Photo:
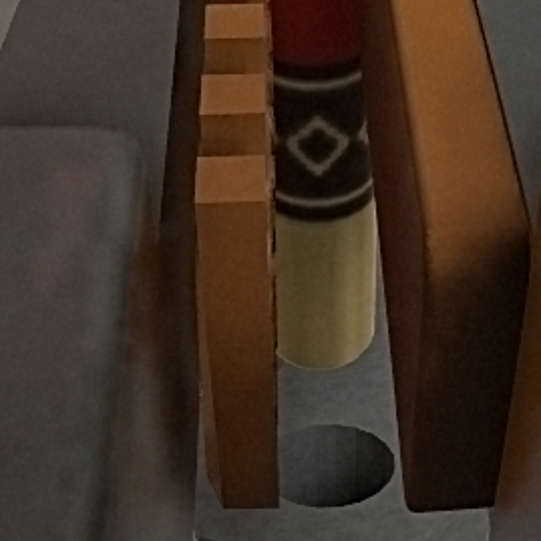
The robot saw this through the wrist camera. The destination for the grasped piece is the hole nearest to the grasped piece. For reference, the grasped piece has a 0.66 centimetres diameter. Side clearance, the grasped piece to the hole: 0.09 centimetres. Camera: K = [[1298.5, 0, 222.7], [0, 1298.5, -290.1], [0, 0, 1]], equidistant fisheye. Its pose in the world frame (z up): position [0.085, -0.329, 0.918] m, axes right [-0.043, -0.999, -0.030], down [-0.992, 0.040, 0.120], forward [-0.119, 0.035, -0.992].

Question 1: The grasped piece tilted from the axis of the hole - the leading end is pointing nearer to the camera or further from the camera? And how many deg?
10.8° further

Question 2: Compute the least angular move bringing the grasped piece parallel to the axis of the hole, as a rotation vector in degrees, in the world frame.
[0, 11, 0]

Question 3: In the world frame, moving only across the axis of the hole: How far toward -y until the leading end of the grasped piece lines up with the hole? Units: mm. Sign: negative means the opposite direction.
0.2

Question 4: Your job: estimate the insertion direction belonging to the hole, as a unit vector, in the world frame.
[-1.00, 0.00, 0.00]

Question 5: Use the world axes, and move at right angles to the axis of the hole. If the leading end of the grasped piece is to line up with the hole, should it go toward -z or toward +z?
+z

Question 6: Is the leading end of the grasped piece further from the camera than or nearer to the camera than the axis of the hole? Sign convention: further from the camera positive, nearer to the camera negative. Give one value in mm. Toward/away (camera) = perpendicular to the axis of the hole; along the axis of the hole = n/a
3.2

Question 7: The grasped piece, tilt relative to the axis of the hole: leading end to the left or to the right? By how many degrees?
0.1° left

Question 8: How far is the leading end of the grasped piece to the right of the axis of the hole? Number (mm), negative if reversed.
-0.3

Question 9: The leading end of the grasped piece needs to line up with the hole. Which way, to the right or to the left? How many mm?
0.3 mm right
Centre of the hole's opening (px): [327, 464]
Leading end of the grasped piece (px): [320, 339]
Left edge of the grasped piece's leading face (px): [265, 340]
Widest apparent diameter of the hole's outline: 136 px
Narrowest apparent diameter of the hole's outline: 83 px
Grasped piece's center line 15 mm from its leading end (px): [316, 151]
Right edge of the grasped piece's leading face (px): [374, 337]
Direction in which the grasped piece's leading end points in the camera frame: [0.05, 0.95, 0.30]
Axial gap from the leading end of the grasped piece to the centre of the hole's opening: 7.8 mm
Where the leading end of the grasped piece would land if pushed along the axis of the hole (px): [321, 434]
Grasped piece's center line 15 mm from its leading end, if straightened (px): [316, 126]
